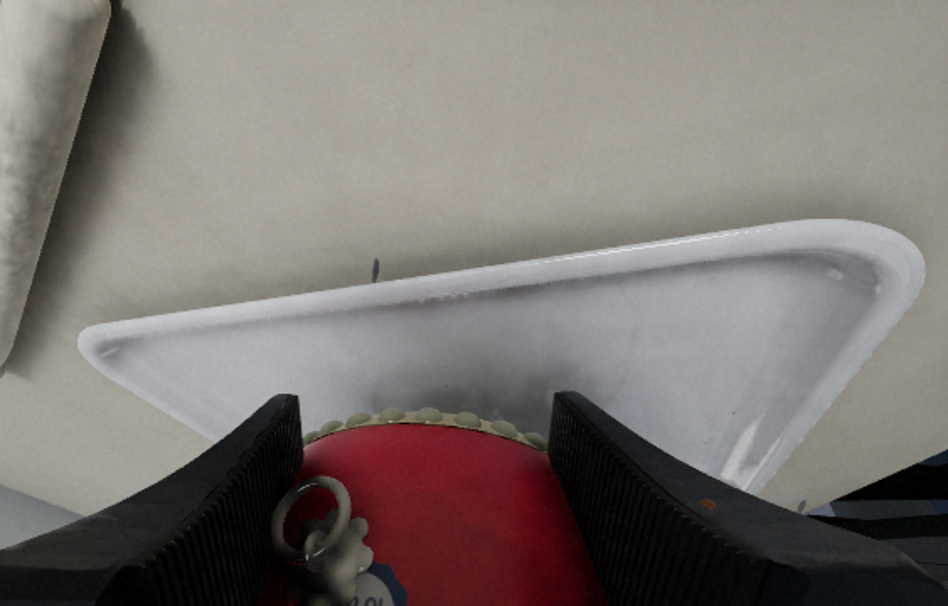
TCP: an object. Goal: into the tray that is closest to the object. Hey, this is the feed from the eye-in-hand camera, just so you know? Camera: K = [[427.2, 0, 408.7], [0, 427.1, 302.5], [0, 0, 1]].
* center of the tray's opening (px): (442, 437)
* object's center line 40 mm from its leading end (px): (428, 597)
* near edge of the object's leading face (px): (442, 408)
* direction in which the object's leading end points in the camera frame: [0.12, -0.66, 0.74]
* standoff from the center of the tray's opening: 20 mm
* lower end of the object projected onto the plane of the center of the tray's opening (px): (440, 436)
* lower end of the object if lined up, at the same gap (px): (439, 484)
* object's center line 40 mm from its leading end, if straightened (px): (427, 601)
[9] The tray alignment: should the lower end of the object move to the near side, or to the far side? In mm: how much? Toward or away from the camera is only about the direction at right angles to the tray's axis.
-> far side, 1 mm
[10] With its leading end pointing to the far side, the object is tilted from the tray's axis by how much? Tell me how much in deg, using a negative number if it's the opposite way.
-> 9
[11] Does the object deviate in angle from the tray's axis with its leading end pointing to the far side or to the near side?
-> far side
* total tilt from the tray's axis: 9°
